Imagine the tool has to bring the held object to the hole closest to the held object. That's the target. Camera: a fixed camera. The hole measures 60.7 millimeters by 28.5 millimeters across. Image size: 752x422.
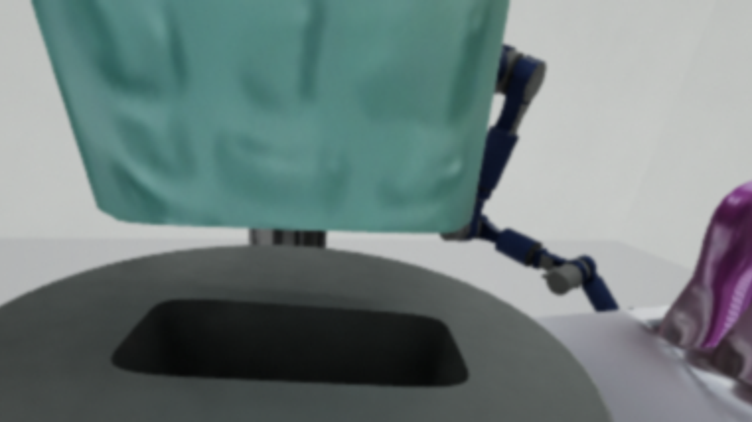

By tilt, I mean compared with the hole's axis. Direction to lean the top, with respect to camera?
Away from the camera.

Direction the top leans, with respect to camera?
Toward the camera.

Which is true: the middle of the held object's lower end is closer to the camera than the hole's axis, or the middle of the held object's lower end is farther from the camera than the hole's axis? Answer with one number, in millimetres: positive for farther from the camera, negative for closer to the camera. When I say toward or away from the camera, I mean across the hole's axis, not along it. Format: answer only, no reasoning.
+9.8

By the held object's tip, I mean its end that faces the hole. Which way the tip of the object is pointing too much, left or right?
It points too much to the right.

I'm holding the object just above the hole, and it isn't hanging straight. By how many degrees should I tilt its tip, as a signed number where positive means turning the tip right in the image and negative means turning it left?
-4°

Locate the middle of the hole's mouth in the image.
(304, 338)

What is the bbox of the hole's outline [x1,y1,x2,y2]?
[95, 295, 477, 390]

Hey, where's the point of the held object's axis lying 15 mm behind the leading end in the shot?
(293, 113)

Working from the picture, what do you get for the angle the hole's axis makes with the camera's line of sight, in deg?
60

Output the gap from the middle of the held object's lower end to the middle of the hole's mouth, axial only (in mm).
21.7

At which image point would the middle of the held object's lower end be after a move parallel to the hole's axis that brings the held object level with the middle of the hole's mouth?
(297, 314)
